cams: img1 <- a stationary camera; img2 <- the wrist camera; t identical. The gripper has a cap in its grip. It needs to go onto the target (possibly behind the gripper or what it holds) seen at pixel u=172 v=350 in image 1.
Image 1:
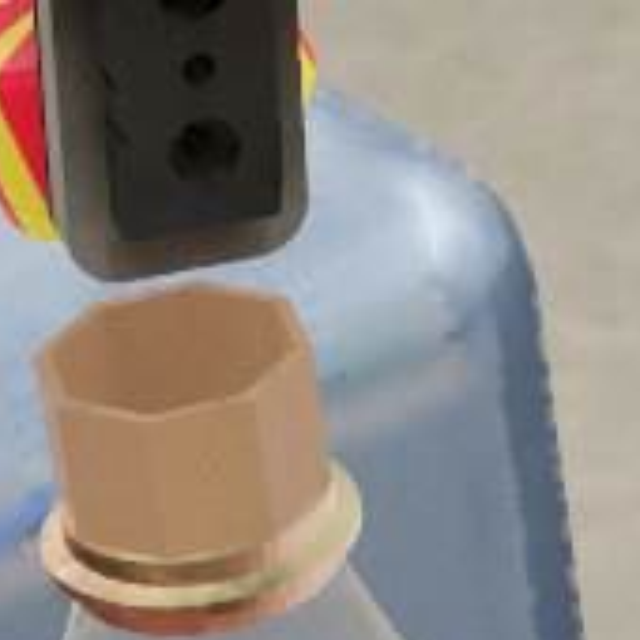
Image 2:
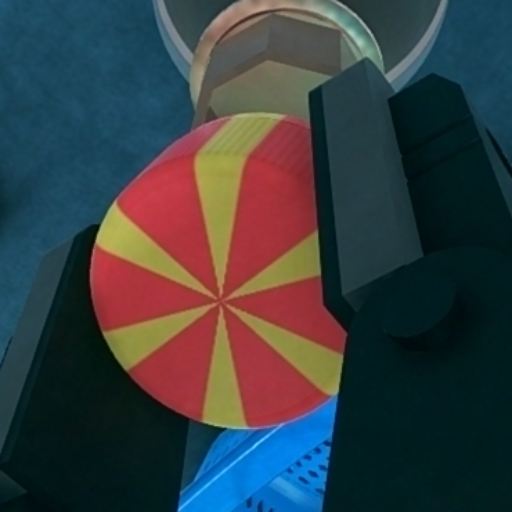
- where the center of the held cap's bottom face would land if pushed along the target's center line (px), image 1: (194, 354)
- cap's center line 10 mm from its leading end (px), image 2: (242, 274)
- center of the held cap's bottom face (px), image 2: (264, 246)
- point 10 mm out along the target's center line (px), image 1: (156, 256)

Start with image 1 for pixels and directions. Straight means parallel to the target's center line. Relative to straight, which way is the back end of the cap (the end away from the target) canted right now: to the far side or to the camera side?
Camera side

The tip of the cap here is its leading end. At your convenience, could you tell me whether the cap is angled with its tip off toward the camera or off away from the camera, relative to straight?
Away
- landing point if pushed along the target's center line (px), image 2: (275, 154)

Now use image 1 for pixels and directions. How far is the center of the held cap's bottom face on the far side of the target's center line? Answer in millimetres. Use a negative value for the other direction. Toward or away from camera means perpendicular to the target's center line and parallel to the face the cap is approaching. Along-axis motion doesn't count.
-1.4

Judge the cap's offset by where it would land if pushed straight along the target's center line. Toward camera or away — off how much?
1.4 mm toward the camera.
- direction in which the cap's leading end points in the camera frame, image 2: [0.30, -0.27, 0.91]
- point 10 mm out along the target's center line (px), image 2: (275, 174)

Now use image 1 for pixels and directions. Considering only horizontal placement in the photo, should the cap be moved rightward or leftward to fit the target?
It should be moved leftward.

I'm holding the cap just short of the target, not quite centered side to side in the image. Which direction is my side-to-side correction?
Leftward.
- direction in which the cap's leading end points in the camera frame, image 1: [0.44, 0.73, 0.52]
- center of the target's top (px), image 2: (279, 139)
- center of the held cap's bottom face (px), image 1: (158, 131)

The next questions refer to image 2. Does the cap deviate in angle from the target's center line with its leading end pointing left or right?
right

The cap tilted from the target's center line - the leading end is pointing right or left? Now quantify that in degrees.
11° right
